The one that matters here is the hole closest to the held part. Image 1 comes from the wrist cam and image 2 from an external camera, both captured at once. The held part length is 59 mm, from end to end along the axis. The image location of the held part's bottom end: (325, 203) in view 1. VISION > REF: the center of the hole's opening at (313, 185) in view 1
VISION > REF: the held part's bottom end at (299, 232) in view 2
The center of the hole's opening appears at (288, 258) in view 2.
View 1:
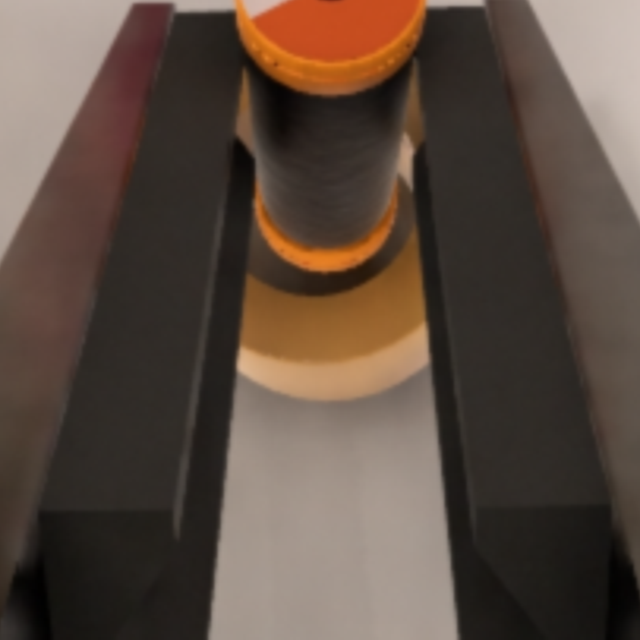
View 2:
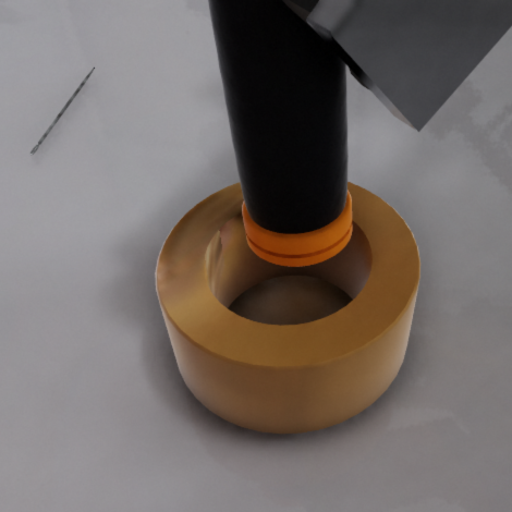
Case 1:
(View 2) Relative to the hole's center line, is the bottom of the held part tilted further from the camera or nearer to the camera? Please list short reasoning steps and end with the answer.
If it were straight, the held part would be seen about 46° from end-on
It's seen about 50° from end-on
Its rear end leans 50 - 46 = 4° further from the camera, so its bottom points nearer to the camera
Answer: nearer

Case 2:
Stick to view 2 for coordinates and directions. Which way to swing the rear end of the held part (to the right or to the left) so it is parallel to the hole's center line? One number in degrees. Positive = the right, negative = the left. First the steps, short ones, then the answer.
Bottom at (299, 232)
30 mm back along its center line: (282, 58)
If it were straight, that would be at (297, 66)
The difference has a component of 15.0 px to the left
At about 7.61 px/mm, that's 15.0 / 7.61 = 2.0 mm
Its rear end leans asin(2.0 / 30) = 4° that way, so its bottom points to the right
Answer: 4

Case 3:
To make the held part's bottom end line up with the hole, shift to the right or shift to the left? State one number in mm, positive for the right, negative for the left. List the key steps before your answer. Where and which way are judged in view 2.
Bottom at (299, 232), hole at (288, 258)
Gap along the axis ≈ 2.7 mm
Pushed straight in, it lands at (299, 243)
Its miss has a component of 11.0 px to the right
Scale that way ≈ 5.96 px/mm
Offset = 11.0 / 5.96 = 1.8 mm
Answer: -1.8

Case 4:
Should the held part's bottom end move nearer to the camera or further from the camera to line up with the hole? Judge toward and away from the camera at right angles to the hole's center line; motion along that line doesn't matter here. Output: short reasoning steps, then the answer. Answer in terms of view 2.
View 2: bottom at (299, 232), hole at (288, 258)
View 1: bottom at (325, 203), hole at (313, 185)
Let g be the gap along the axis, d the offset away from view 2's camera, and s the offset to the right in view 2
s ≈ 1.8 mm
In view 2 it looks 4.3 mm out along the axis: 0.69 g + 0.73 d - 0.01 s = 4.3
In view 1 it looks -2.6 mm out along the axis: 0.35 g - 0.7 d - 0.63 s = -2.6
Solving: g = 2.6 mm, d = 3.4 mm
Answer: nearer

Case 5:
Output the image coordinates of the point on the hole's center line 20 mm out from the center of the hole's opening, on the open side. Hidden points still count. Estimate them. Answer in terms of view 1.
(297, 127)

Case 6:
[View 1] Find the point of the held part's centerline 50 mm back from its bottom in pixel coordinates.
(330, 20)

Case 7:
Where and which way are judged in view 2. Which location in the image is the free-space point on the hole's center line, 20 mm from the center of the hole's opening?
(285, 161)

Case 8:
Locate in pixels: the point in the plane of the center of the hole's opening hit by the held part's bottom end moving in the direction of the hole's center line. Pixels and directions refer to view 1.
(327, 210)
